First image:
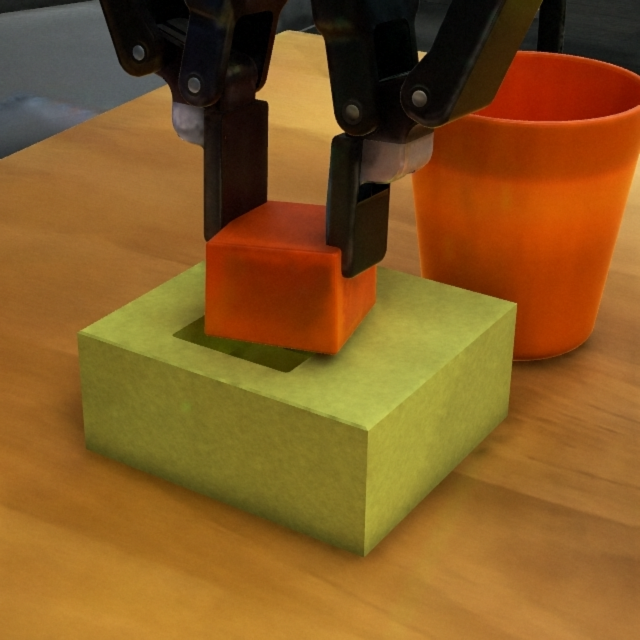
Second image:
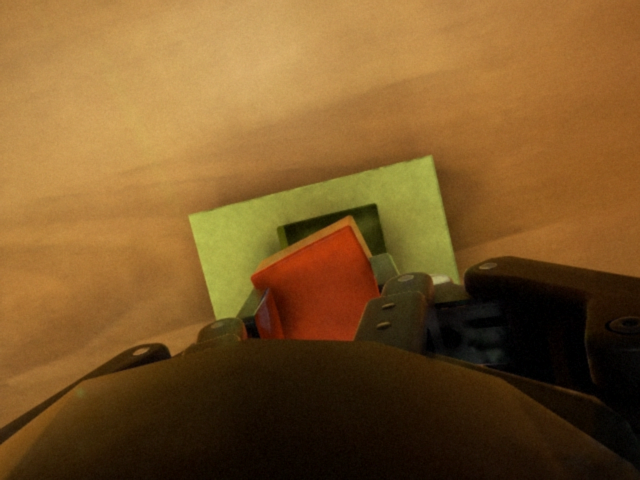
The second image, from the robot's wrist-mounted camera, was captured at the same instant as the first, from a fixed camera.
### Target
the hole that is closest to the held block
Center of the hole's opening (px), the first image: (268, 327)
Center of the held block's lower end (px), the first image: (292, 319)
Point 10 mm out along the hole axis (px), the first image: (267, 294)
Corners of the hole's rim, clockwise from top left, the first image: (170, 335), (250, 286), (362, 319), (287, 373)
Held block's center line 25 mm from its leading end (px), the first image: (292, 234)
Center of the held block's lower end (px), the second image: (328, 281)
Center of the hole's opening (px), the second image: (337, 264)
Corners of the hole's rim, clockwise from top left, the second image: (275, 226), (376, 202), (399, 302), (299, 323)
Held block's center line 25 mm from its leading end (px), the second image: (326, 298)
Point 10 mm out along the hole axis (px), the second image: (335, 269)
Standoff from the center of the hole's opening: 1.3 mm
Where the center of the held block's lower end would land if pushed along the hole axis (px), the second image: (328, 280)
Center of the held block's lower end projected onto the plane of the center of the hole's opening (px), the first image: (292, 324)
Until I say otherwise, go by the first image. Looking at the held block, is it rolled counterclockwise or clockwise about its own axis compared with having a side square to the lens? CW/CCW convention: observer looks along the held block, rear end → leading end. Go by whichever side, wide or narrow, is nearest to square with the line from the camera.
Clockwise
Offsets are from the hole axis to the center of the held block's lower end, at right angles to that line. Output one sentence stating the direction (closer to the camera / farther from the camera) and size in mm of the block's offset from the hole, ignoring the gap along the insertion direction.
The block is 1.8 mm farther from the camera.
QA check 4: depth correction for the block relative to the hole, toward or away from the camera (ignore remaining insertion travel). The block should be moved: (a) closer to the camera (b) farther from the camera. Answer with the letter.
a
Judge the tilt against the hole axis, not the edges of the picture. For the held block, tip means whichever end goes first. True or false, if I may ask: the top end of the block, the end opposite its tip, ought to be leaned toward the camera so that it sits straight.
True
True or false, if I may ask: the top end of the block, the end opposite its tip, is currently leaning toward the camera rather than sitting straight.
False
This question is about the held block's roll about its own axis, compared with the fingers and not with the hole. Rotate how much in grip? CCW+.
-12.9°
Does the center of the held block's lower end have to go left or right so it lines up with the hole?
Left
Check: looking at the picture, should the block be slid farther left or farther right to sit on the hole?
Farther left
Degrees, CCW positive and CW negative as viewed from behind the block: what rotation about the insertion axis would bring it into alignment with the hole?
-13.9°
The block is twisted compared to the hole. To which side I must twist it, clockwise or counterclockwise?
Clockwise
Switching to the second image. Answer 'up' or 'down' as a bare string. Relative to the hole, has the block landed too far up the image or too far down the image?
down
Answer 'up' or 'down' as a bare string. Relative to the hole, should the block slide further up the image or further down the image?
up
